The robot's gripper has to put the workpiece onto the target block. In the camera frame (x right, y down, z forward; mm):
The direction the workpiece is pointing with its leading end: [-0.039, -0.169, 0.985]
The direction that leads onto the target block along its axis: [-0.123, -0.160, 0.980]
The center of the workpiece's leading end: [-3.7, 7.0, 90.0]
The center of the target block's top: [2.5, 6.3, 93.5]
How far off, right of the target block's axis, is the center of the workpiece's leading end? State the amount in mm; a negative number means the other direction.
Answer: -7
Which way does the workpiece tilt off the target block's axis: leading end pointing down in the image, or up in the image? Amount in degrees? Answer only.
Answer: 0 deg
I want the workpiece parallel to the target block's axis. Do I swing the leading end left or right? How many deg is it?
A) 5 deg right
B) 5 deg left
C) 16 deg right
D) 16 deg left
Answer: B
